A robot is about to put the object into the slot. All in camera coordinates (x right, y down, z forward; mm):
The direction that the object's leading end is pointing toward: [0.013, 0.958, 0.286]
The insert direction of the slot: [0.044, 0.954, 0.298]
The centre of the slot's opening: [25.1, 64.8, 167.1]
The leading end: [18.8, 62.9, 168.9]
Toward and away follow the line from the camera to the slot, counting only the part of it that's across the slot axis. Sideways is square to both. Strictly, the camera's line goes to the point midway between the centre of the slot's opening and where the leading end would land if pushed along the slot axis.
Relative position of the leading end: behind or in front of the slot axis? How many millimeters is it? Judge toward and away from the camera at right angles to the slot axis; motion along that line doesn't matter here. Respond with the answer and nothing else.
Behind, 1.5 mm

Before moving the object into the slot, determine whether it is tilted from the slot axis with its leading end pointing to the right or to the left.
Left

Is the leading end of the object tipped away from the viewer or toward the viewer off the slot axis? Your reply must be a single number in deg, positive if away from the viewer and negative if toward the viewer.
-1

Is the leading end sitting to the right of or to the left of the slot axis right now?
Left
